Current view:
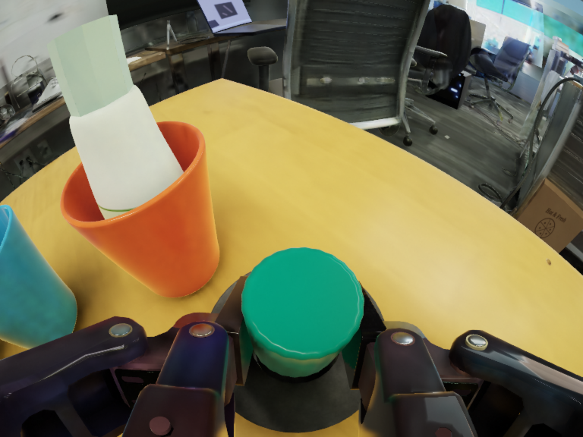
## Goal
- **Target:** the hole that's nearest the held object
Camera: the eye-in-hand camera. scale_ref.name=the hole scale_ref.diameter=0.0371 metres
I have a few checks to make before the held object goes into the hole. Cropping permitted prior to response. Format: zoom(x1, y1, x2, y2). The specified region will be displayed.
zoom(210, 260, 360, 410)
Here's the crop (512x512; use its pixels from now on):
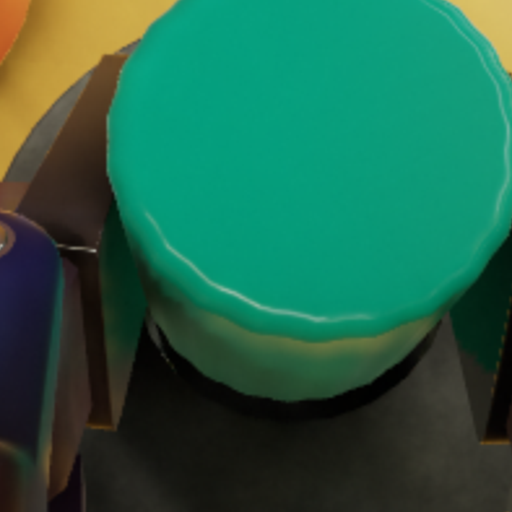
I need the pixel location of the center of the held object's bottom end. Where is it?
(292, 255)
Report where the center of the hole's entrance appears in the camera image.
(293, 269)
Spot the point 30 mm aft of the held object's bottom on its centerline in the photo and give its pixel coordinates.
(313, 162)
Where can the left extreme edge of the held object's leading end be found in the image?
(140, 249)
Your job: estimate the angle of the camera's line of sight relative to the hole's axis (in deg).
15°
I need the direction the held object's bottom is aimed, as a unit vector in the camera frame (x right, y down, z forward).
[-0.04, 0.66, 0.75]
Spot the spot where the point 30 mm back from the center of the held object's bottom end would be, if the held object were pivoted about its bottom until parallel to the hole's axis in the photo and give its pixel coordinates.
(292, 159)
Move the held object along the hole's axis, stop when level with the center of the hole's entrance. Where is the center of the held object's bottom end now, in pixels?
(292, 266)
